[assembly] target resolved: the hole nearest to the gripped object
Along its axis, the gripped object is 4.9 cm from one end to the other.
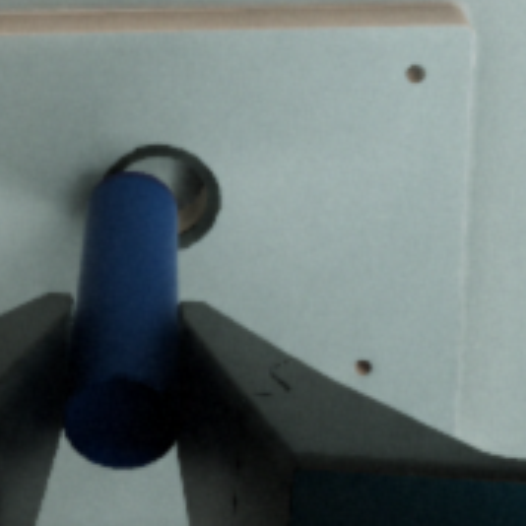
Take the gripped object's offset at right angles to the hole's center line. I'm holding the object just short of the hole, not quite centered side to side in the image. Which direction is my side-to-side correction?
Rightward.
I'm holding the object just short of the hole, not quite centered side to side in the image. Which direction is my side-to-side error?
Leftward.
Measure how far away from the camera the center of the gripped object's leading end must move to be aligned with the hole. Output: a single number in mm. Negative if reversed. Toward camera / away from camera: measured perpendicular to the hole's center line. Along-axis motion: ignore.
+1.2
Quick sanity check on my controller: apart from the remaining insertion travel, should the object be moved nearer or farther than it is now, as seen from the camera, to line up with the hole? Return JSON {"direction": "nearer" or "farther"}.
{"direction": "farther"}
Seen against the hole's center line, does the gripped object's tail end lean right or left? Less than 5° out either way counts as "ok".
ok
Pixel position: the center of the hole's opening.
(159, 198)
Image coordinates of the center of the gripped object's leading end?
(131, 209)
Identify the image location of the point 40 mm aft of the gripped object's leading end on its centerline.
(123, 374)
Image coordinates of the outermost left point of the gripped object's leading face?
(86, 207)
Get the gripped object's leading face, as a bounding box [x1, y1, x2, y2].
[86, 169, 177, 248]
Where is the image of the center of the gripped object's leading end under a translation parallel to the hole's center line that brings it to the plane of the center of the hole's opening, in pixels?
(132, 192)
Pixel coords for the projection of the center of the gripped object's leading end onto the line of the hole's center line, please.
(159, 216)
